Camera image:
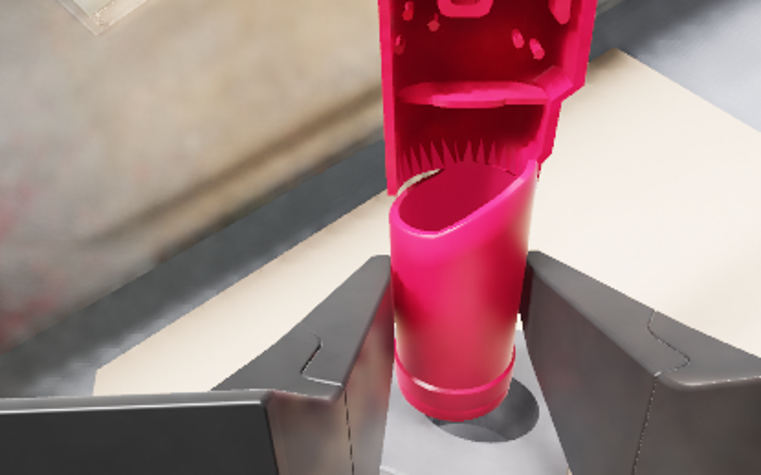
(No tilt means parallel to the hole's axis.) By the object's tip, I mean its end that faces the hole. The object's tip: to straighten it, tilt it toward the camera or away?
Toward, by 14°.

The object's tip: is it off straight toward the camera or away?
Away, by 14°.

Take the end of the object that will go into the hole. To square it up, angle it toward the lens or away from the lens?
Toward the lens

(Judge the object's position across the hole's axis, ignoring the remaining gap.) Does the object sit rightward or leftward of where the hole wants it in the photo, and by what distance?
Leftward, 6.5 mm

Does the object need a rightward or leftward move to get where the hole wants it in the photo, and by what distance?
Rightward, 6.5 mm

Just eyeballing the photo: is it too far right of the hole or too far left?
It's too far left.

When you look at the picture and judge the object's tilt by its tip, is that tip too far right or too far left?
The tip is too far right.

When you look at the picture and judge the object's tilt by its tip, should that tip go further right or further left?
The tip should go further left.
